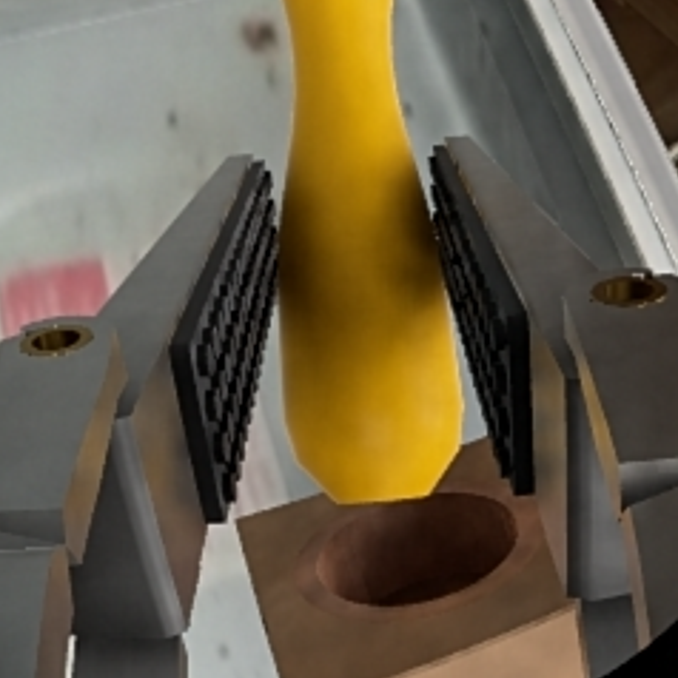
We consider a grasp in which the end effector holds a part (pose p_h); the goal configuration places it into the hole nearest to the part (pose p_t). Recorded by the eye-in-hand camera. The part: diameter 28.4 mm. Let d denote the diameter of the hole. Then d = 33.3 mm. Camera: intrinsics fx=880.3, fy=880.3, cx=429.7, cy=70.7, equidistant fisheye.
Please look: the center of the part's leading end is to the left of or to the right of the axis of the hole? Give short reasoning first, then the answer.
Leading end at [383, 499], hole at [416, 544]
Gap along the axis ≈ 11.0 mm
Pushed straight in, it lands at [399, 555]
Its miss has a component of 19.3 px to the left
Scale that way ≈ 6.21 px/mm
Offset = 19.3 / 6.21 = 3.1 mm
Final answer: left
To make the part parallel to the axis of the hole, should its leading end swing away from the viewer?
yes
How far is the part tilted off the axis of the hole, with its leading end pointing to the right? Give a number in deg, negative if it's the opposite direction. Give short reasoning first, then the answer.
Leading end at [383, 499]
50 mm back along its center line: [350, 199]
If it were straight, that would be at [299, 195]
The difference has a component of 50.4 px to the right
At about 6.42 px/mm, that's 50.4 / 6.42 = 7.9 mm
Its tail end leans asin(7.9 / 50) = 9° that way, so its leading end points to the left
Final answer: -9
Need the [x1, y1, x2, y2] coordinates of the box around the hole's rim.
[317, 492, 518, 606]
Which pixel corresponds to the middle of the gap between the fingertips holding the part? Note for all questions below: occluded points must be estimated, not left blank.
[354, 212]
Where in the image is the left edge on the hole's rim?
[317, 570]
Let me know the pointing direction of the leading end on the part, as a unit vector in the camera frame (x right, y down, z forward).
[0.12, 0.90, -0.43]
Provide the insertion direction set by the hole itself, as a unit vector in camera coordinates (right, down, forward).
[0.23, 0.97, 0.04]
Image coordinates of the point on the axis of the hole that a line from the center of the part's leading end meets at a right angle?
[400, 489]
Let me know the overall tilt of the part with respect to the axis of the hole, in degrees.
28°
